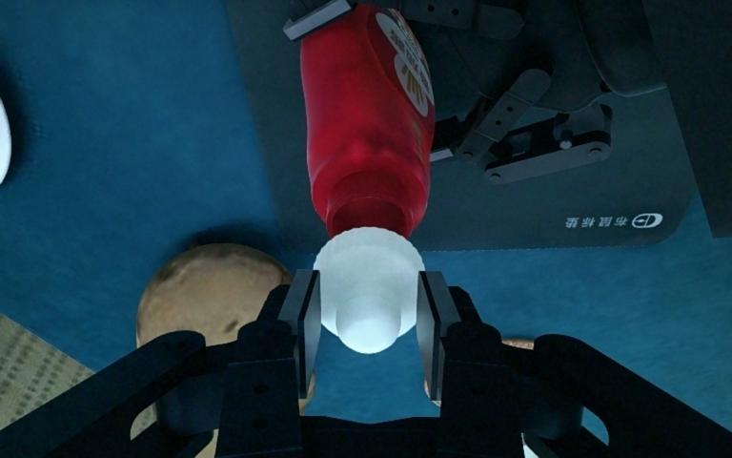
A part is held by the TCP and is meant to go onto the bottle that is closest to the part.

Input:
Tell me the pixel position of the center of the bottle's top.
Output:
(369, 226)

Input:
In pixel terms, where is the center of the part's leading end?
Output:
(368, 276)

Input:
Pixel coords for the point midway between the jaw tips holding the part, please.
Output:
(368, 307)

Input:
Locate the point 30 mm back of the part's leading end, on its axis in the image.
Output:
(368, 331)

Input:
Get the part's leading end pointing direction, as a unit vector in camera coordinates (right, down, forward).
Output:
[0.01, -0.44, 0.90]

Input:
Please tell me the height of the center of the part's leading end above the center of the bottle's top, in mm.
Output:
12.2 mm

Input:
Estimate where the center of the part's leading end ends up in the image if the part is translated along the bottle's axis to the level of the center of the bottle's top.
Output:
(369, 251)

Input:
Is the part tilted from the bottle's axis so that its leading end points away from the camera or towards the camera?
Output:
away

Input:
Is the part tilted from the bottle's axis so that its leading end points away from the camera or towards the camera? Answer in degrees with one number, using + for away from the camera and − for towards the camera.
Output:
18

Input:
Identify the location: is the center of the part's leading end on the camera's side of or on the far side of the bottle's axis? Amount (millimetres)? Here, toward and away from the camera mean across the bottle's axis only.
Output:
far side, 12.3 mm
